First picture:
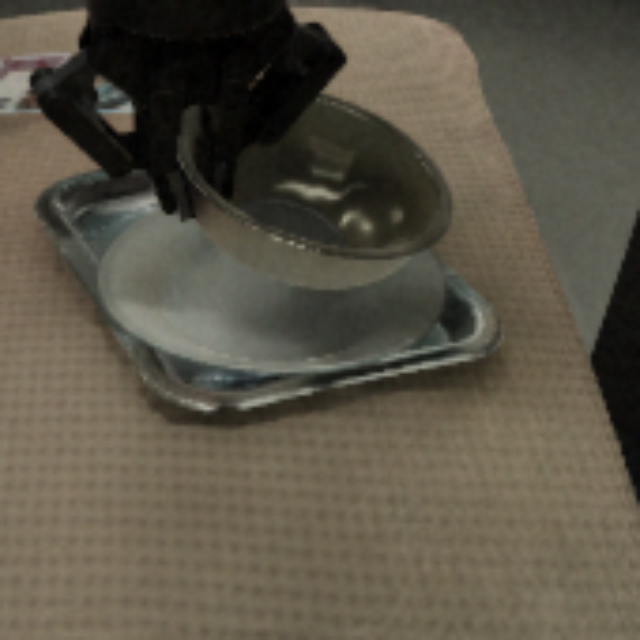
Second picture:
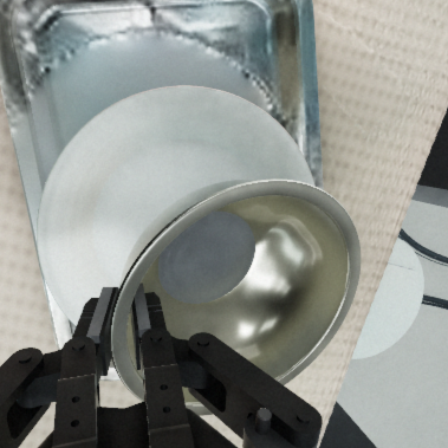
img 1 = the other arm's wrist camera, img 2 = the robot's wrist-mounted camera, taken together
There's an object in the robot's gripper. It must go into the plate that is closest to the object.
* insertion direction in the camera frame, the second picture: [-0.26, -0.21, 0.94]
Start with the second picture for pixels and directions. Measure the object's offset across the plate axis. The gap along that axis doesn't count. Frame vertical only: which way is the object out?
Toward the bottom
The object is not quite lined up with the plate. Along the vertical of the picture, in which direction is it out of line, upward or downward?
Downward
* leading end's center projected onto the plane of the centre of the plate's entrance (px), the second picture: (198, 247)
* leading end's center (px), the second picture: (208, 258)
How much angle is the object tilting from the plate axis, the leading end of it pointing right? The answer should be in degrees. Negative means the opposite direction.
-9
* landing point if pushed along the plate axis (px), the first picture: (287, 274)
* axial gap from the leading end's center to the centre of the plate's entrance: 25.4 mm
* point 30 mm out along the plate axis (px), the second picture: (201, 248)
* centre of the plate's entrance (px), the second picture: (191, 236)
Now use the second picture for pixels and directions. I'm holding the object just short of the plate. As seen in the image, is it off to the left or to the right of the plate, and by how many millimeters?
To the right, 4.9 mm
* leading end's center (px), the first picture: (288, 236)
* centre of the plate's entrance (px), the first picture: (273, 268)
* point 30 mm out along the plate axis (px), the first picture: (274, 223)
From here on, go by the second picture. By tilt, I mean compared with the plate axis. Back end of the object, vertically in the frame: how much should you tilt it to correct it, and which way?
13°, up
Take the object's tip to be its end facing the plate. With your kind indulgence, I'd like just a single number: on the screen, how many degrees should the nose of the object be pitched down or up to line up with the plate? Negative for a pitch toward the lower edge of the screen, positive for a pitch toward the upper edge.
-13°
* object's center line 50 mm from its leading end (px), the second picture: (247, 307)
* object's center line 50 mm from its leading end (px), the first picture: (315, 166)
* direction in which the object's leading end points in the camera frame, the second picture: [-0.40, -0.42, 0.81]
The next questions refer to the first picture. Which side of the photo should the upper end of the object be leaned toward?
The left.
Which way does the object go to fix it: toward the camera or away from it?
Away from the camera, 5.6 mm.
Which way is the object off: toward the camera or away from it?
Toward the camera, 5.6 mm.
